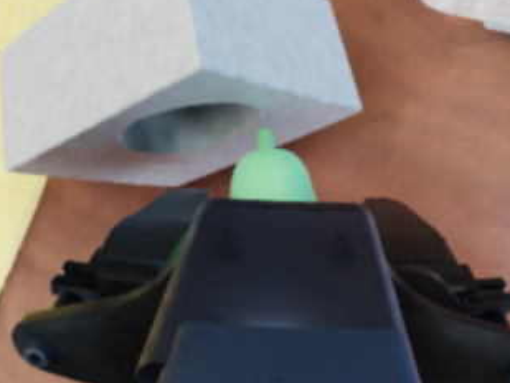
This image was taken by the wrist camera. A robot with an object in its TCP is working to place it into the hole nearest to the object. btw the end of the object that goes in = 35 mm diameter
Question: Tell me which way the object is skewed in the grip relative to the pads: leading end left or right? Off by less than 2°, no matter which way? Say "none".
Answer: left
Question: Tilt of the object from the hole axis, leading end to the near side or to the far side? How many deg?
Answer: 1.5° to the far side
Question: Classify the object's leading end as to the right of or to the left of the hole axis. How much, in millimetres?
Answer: 20 mm right
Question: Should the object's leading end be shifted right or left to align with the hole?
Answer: left
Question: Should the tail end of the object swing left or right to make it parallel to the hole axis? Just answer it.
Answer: right
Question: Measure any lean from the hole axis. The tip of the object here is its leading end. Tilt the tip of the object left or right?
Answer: Left
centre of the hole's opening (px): (191,130)
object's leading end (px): (264,129)
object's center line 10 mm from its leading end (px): (268,164)
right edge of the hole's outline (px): (263,115)
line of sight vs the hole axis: 72.5°
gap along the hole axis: 4 mm
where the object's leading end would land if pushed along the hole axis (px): (261,117)
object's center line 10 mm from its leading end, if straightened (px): (272,163)
